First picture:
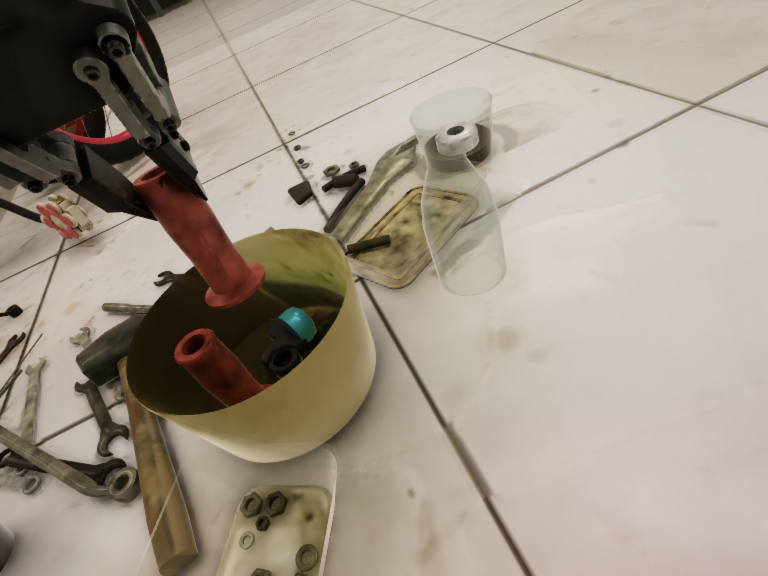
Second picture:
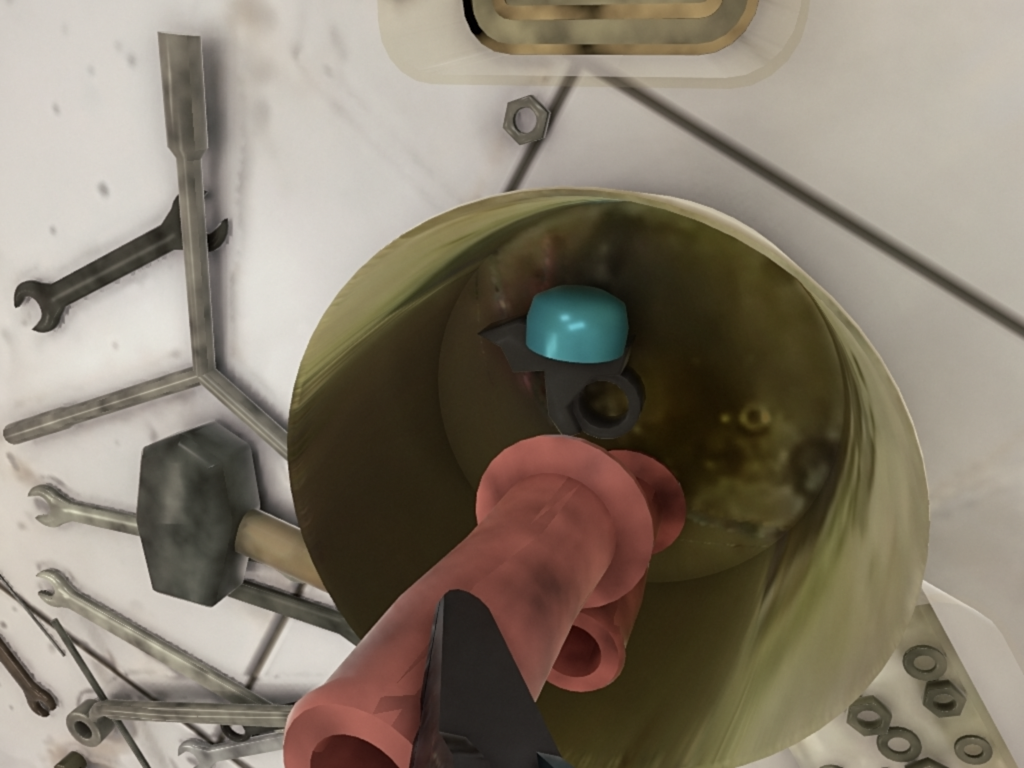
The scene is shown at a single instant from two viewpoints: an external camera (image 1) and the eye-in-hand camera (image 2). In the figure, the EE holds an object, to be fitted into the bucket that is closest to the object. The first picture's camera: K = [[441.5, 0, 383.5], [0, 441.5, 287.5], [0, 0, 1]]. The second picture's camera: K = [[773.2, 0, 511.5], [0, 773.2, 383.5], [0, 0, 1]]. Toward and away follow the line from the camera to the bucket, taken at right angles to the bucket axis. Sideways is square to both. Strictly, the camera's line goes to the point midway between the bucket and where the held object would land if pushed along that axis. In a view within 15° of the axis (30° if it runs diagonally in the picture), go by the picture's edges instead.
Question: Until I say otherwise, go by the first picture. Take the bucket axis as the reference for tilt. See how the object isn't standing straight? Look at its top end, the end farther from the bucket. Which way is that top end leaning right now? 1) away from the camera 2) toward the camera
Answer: 1
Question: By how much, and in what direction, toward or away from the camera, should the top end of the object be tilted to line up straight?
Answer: 5° toward the camera
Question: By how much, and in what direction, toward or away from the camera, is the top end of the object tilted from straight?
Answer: 5° away from the camera
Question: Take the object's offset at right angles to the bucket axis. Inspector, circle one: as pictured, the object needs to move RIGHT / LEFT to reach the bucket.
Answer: Left
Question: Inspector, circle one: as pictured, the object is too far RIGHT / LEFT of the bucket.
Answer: Right
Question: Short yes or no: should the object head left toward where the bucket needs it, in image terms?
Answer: Yes
